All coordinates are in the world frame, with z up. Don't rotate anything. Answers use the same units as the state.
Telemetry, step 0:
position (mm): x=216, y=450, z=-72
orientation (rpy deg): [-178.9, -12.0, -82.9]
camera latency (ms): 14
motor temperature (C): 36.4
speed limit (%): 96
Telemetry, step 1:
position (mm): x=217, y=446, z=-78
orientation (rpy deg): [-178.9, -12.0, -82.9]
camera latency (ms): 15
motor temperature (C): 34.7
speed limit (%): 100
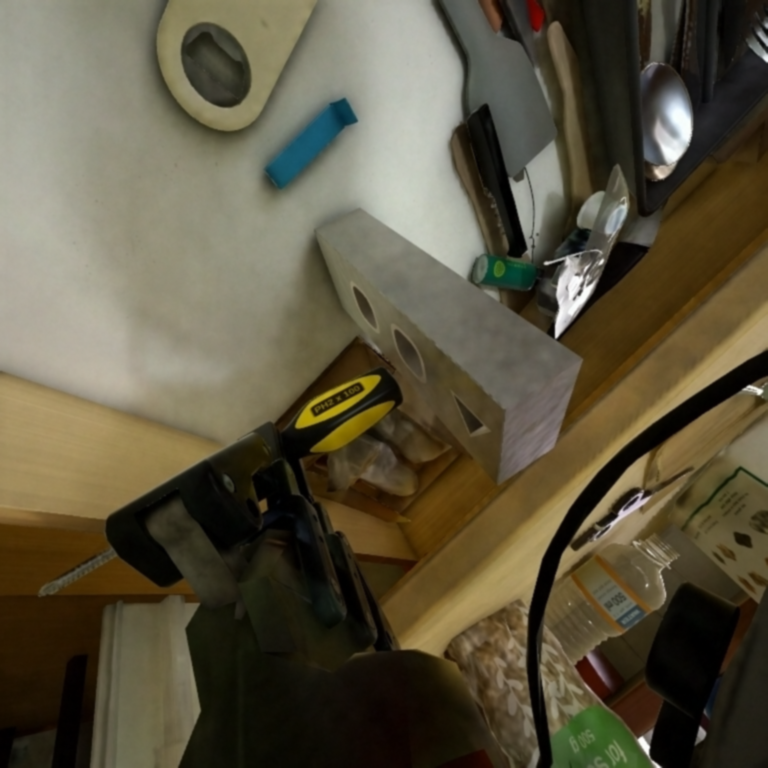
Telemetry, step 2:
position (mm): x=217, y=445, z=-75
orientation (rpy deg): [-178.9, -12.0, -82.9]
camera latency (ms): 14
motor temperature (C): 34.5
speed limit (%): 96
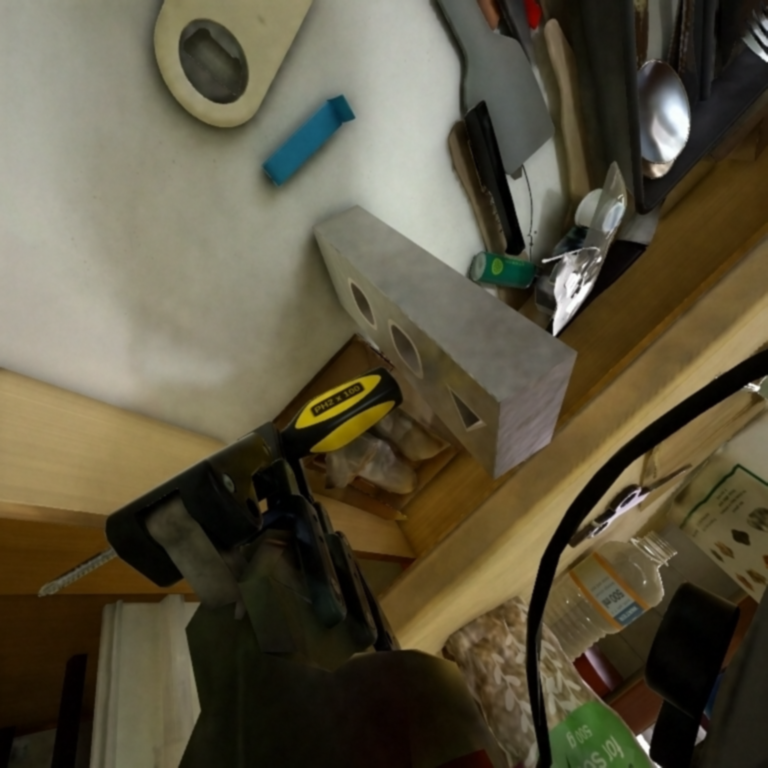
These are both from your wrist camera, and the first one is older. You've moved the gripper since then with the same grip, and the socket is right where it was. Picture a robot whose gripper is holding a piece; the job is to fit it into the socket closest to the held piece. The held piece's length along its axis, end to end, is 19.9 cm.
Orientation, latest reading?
[-178.9, -12.0, -82.9]

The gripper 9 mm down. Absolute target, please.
x=217, y=445, z=-84
